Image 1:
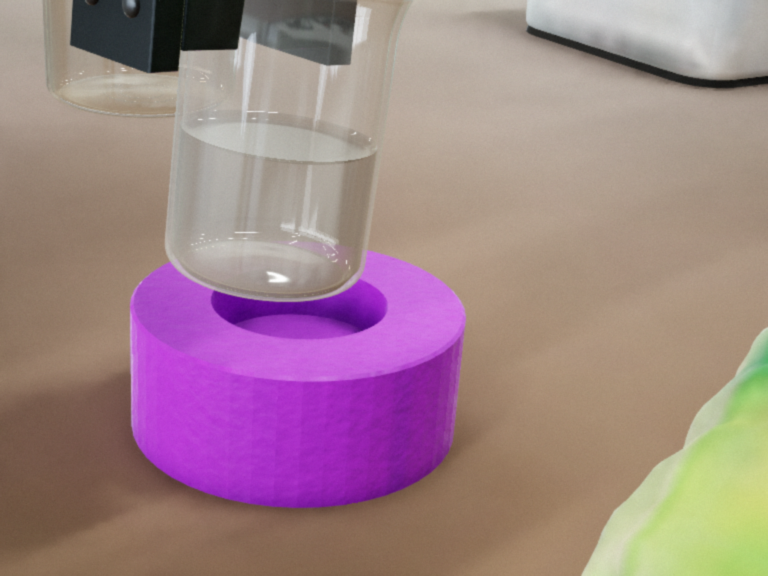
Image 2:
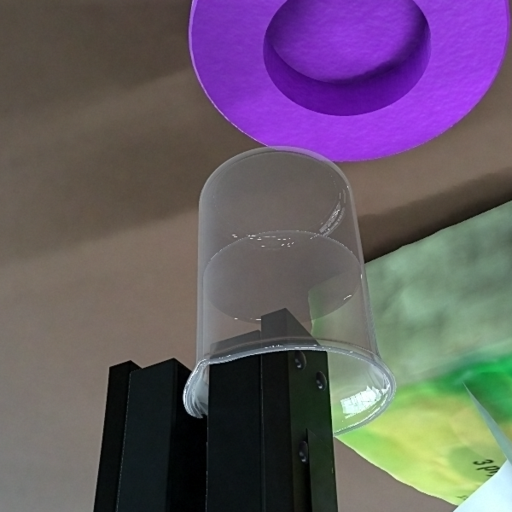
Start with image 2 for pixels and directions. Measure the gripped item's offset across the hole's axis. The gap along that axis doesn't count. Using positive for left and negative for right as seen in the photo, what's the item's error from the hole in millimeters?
+14.7 mm
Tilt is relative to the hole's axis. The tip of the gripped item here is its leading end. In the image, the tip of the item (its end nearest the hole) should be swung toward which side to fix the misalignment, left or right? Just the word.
right
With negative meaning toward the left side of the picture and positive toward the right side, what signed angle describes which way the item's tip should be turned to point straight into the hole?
+5°
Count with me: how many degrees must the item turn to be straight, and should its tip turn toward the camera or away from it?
2 degrees, toward the camera.
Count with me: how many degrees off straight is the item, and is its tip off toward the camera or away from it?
2 degrees, away from the camera.
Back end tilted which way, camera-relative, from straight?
Toward the camera.
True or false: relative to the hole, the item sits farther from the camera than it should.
True
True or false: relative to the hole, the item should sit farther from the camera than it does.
False
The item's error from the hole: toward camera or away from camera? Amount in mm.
Away from camera, 24.5 mm.
